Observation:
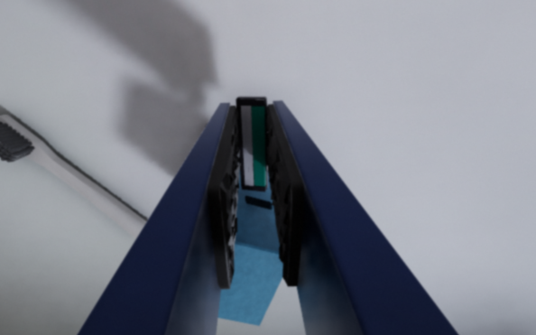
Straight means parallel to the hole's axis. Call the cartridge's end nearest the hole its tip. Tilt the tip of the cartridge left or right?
Left
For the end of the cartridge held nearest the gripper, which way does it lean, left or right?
left
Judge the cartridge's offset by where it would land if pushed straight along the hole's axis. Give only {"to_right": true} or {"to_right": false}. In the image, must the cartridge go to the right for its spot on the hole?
{"to_right": true}
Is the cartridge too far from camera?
No
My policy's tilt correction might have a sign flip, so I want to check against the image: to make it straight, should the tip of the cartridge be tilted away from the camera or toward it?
The tip should be tilted toward the camera.
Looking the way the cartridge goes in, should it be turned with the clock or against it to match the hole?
Against it
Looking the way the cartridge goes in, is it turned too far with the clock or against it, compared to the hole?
With it
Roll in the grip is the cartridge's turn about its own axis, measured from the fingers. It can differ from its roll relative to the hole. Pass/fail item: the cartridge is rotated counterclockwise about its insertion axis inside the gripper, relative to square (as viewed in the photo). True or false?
False
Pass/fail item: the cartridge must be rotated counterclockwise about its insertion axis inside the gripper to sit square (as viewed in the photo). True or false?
True
